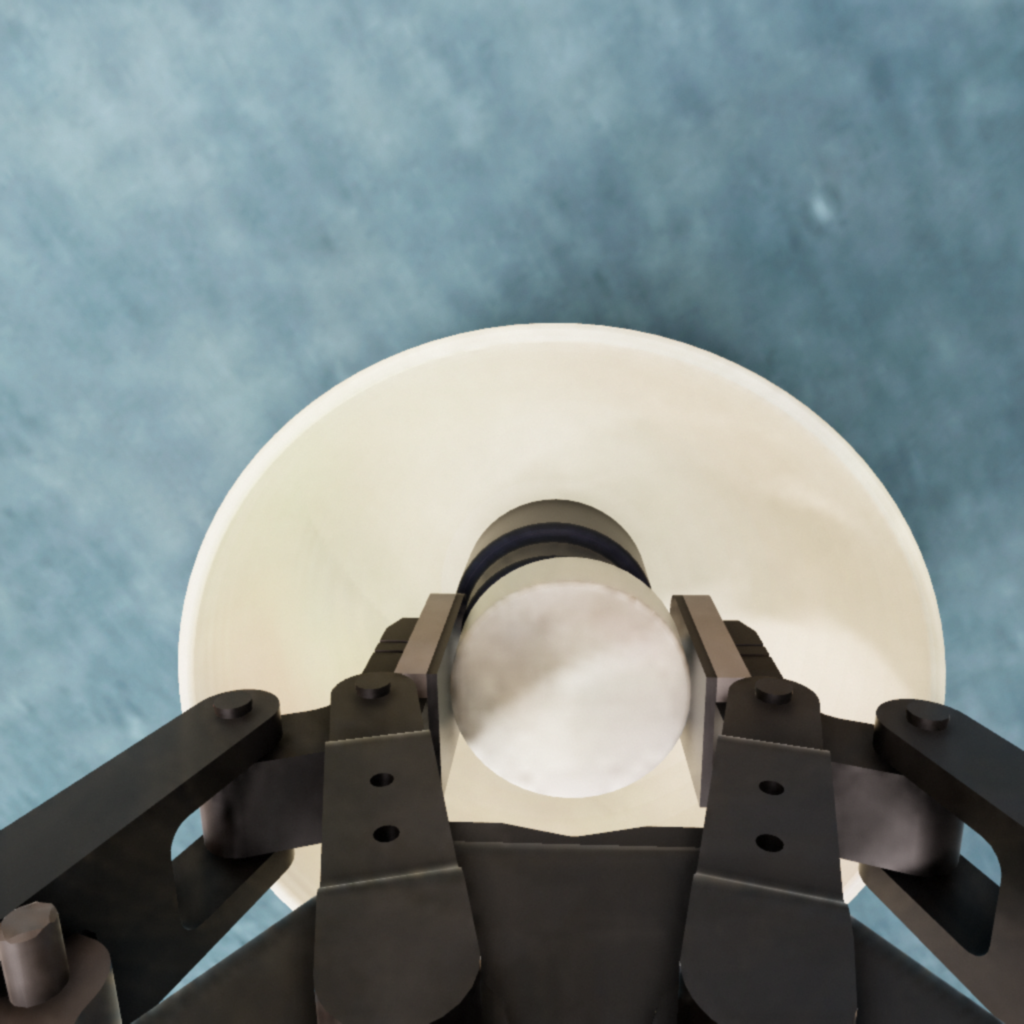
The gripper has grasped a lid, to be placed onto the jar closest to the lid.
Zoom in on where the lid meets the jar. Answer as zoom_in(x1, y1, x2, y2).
zoom_in(350, 460, 700, 810)
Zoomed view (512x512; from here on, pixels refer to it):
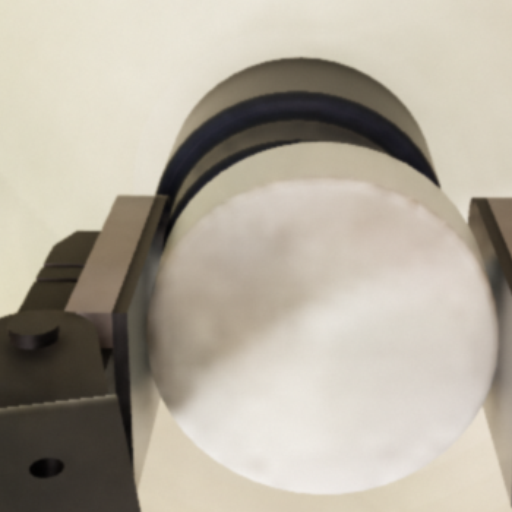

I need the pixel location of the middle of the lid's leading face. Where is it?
(320, 294)

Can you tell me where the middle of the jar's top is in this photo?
(297, 276)

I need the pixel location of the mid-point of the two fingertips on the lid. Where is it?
(319, 281)

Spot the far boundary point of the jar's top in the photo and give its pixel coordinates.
(296, 398)

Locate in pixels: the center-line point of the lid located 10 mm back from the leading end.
(321, 333)

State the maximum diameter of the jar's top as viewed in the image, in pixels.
273 px

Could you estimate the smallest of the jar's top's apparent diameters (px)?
244 px

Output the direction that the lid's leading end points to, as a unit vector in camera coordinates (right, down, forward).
[0.06, -0.27, 0.96]

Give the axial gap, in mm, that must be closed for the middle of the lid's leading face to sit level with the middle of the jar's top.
2 mm

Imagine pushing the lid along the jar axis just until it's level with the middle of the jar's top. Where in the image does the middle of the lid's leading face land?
(320, 287)

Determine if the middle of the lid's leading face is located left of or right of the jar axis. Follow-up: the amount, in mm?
right, 3 mm

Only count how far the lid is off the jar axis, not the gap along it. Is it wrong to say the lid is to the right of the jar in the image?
No

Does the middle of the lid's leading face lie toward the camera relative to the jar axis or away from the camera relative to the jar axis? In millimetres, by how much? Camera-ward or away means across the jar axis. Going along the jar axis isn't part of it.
away, 1 mm
